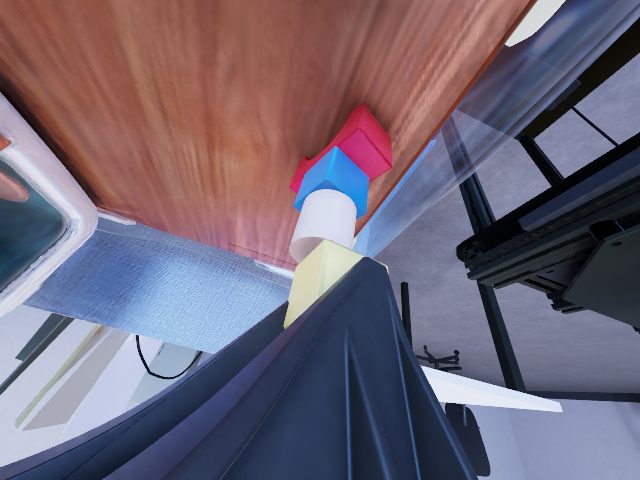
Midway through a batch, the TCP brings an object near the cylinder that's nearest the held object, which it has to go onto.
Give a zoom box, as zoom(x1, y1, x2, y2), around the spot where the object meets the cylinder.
zoom(240, 170, 440, 370)
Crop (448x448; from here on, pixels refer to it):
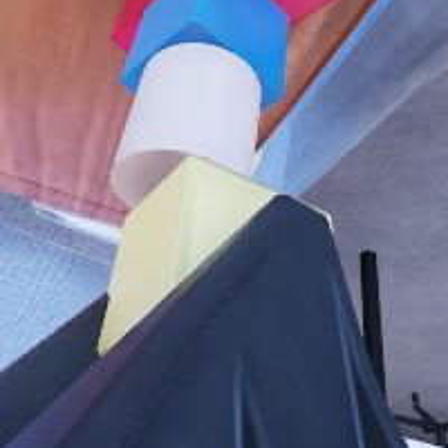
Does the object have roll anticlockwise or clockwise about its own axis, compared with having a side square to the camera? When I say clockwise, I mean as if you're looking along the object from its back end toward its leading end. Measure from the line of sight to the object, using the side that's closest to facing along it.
clockwise
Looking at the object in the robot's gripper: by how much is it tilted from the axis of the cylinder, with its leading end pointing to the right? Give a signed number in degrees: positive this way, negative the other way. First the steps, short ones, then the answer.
Leading end at (222, 215)
10 mm back along its center line: (218, 262)
If it were straight, that would be at (215, 262)
The difference has a component of 2.7 px to the right
At about 5.47 px/mm, that's 2.7 / 5.47 = 0.5 mm
Its back end leans asin(0.5 / 10) = 3° that way, so its leading end points to the left
=> -3
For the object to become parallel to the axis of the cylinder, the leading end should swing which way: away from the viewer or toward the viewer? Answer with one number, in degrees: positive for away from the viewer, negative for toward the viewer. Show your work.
Leading end at (222, 215)
10 mm back along its center line: (218, 262)
If it were straight, that would be at (215, 262)
The difference has a component of 0.2 px toward the viewer
At about 2.37 px/mm, that's 0.2 / 2.37 = 0.1 mm
Its back end leans asin(0.1 / 10) = 1° that way, so its leading end points away from the viewer
=> -1
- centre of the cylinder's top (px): (178, 193)
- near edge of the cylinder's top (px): (182, 150)
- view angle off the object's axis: 59 degrees
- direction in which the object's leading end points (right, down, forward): [0.13, -0.79, 0.60]
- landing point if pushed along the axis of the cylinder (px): (224, 201)
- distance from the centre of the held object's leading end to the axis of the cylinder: 9.4 mm
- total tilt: 3 degrees
